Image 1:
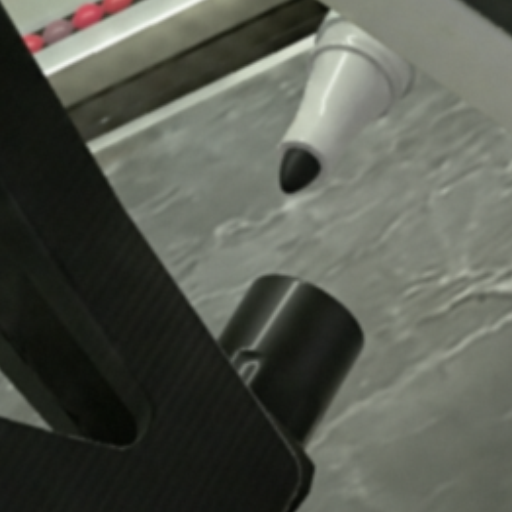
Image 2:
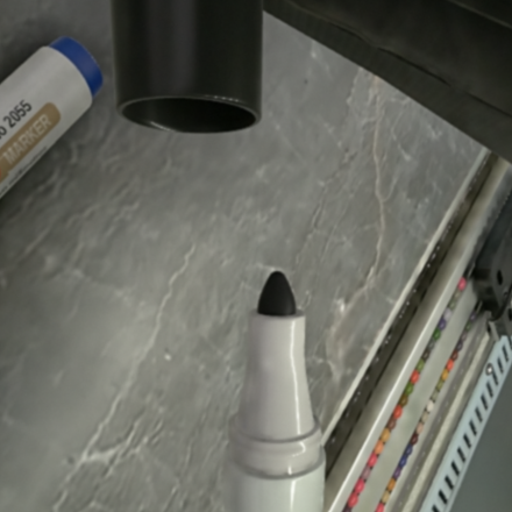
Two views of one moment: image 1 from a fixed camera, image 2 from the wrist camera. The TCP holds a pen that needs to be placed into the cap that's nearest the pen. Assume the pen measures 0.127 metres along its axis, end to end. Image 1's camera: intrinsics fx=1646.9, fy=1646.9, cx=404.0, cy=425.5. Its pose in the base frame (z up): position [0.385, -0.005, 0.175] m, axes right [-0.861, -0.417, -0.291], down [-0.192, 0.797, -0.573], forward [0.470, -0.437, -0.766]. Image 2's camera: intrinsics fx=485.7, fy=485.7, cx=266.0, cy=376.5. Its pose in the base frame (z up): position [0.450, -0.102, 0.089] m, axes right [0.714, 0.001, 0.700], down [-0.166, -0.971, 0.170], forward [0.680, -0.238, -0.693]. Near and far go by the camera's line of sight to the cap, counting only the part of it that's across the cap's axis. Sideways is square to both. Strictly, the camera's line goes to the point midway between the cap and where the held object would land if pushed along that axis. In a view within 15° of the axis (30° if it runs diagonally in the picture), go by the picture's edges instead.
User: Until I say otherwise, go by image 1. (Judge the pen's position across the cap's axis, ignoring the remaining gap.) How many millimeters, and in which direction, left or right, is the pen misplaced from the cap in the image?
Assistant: 9.4 mm, left
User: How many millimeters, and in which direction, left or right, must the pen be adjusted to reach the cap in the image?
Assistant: 9.4 mm, right
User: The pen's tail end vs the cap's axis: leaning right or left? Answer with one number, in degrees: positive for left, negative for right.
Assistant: +1
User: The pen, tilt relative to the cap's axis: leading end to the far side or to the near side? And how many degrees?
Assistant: near side, 6°
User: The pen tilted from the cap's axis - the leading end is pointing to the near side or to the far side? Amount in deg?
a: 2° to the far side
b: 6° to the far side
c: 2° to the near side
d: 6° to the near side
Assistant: d
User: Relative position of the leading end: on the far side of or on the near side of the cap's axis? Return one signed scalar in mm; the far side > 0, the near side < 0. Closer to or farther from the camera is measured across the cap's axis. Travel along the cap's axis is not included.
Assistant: +4.2
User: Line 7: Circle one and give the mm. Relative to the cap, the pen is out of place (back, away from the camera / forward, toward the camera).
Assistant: Back, away from the camera, 4.2 mm
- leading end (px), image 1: (285, 191)
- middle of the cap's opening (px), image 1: (307, 316)
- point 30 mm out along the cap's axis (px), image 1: (421, 124)
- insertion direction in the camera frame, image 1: [-0.42, 0.78, -0.45]
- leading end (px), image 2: (277, 270)
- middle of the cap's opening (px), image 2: (190, 117)
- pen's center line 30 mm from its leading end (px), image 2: (273, 491)
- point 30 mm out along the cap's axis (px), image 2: (196, 408)
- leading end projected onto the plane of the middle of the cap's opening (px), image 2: (280, 131)
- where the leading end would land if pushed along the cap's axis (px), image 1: (224, 286)
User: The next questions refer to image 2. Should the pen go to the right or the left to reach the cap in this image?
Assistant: The left
